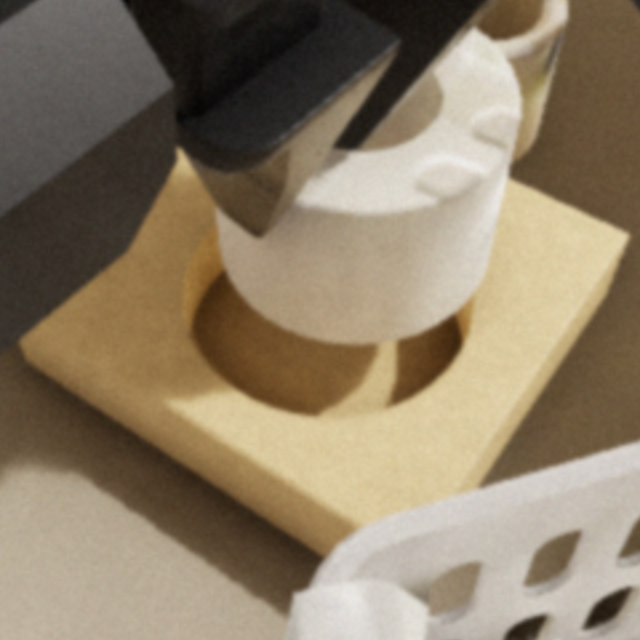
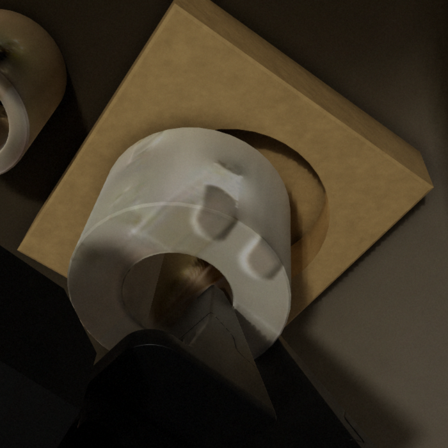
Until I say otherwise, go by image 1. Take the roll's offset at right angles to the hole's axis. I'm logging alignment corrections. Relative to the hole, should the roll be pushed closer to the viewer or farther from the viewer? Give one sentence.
It should be pushed closer to the viewer.
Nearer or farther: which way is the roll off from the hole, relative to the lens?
Farther
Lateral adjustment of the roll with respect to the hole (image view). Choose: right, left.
Left
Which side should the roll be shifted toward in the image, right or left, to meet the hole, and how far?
Left, 5 mm
